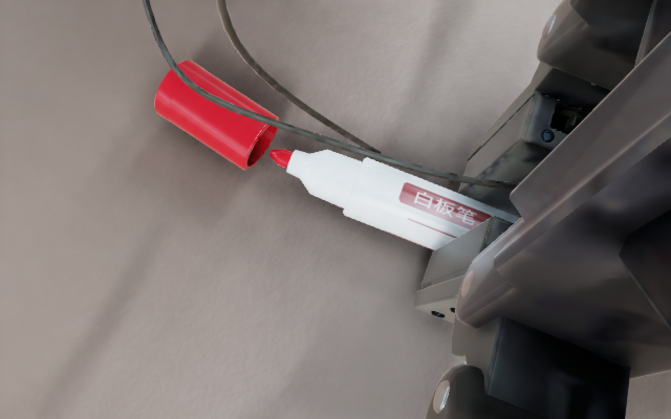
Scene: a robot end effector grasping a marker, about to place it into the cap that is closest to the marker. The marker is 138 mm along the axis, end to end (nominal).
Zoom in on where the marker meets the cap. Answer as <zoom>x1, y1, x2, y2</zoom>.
<zoom>190, 100, 360, 270</zoom>
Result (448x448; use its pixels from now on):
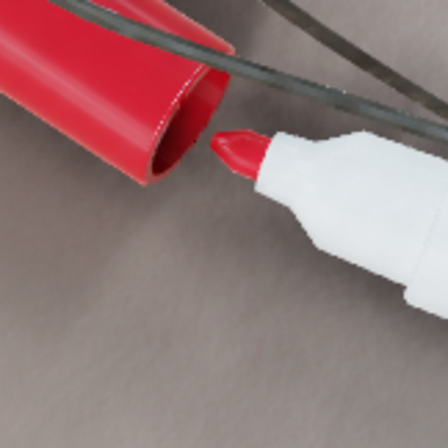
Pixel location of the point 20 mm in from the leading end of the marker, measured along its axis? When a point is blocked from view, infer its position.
[395, 211]
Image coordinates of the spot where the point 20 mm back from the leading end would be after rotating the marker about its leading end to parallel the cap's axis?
[376, 246]
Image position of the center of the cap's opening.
[191, 118]
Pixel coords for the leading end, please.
[213, 139]
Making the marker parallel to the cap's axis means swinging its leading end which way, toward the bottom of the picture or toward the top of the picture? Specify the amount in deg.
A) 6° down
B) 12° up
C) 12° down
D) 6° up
B
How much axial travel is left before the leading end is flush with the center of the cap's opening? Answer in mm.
3 mm
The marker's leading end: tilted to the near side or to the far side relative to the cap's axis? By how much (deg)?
near side, 2°
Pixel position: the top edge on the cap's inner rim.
[228, 61]
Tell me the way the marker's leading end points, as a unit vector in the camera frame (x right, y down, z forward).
[-0.93, -0.37, 0.03]
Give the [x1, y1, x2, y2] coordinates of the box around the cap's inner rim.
[151, 60, 230, 175]
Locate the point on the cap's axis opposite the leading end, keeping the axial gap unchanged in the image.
[213, 132]
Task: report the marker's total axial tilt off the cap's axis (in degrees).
12°
